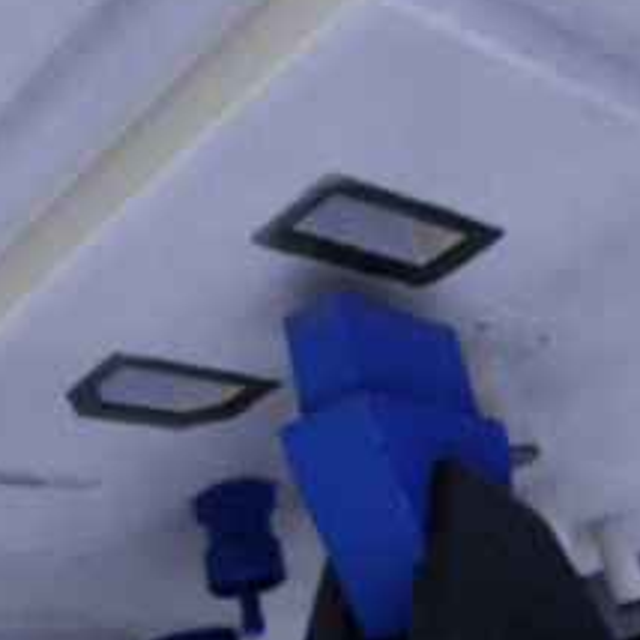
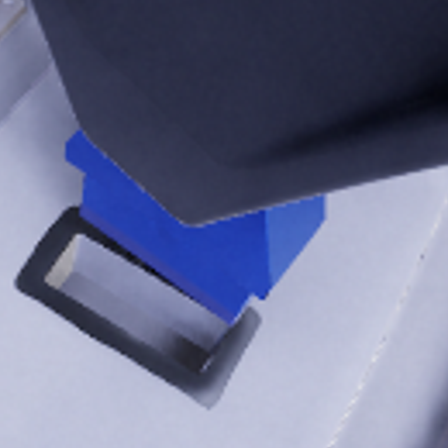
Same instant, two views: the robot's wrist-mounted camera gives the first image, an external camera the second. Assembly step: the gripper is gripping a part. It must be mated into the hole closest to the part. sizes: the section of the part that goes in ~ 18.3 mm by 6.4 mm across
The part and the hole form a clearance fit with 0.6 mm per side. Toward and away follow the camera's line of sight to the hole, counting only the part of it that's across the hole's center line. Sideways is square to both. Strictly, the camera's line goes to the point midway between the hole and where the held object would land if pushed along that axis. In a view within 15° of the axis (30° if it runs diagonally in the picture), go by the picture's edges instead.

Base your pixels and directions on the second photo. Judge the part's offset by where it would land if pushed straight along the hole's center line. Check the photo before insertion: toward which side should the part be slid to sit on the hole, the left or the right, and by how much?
The left, 1 mm
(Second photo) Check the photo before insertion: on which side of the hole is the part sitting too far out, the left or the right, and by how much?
The right, 1 mm
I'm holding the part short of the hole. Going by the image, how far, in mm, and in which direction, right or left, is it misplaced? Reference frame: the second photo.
1 mm, right
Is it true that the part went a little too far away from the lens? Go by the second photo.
Yes
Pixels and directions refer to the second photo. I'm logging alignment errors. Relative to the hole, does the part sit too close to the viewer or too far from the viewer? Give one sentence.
It sits too far from the viewer.
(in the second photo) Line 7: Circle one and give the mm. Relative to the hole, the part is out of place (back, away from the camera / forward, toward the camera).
Back, away from the camera, 3 mm
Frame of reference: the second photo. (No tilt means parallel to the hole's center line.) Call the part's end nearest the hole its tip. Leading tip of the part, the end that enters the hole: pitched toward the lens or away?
Toward the lens
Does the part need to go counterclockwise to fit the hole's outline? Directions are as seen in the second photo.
Yes
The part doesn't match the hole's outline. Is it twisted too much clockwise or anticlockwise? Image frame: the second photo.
clockwise
